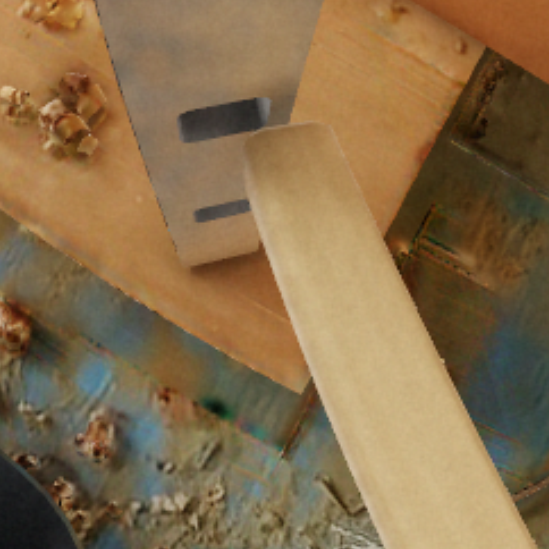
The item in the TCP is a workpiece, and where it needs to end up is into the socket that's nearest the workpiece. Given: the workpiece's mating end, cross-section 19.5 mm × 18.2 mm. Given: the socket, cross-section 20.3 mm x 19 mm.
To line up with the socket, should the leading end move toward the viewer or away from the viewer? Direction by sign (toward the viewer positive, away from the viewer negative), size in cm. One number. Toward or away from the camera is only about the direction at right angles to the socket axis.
+0.17

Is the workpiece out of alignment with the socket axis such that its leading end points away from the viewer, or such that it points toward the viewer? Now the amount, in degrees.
away, 27°

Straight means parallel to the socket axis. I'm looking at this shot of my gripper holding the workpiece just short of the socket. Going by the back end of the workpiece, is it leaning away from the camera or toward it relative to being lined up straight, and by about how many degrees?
Toward the camera, 27°

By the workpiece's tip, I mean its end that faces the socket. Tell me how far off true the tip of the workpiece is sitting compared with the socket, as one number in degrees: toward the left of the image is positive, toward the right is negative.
4°

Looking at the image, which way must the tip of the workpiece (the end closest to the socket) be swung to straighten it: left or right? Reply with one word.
right
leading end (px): (284, 150)
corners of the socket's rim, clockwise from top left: (175, 113), (272, 94), (266, 127), (180, 145)
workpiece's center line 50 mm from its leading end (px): (366, 349)
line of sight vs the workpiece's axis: 46°
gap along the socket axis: 0.92 cm
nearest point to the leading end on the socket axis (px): (232, 161)
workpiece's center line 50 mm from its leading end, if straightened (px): (349, 380)
